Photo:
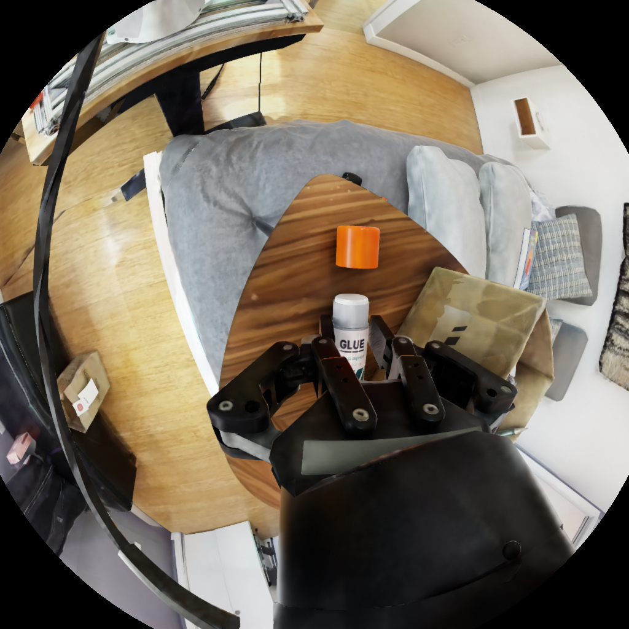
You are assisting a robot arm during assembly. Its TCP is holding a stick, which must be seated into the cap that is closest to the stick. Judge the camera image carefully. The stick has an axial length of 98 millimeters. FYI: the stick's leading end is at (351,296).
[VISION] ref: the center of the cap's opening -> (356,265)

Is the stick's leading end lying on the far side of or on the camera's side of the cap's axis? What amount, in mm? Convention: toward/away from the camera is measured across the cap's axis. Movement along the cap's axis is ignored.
Hard to tell from this view: somewhere between 3.0 mm to the camera's side and 19.0 mm to the far side. I'd look again from closer, or from another side.
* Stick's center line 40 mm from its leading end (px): (348,350)
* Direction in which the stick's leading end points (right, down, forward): [0.01, -0.96, -0.29]
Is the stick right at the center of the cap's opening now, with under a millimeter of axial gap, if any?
No
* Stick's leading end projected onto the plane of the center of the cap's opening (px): (353,265)
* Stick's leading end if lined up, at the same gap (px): (355,297)
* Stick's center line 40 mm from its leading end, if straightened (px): (347,349)
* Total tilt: 3°
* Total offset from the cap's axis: 2.5 mm
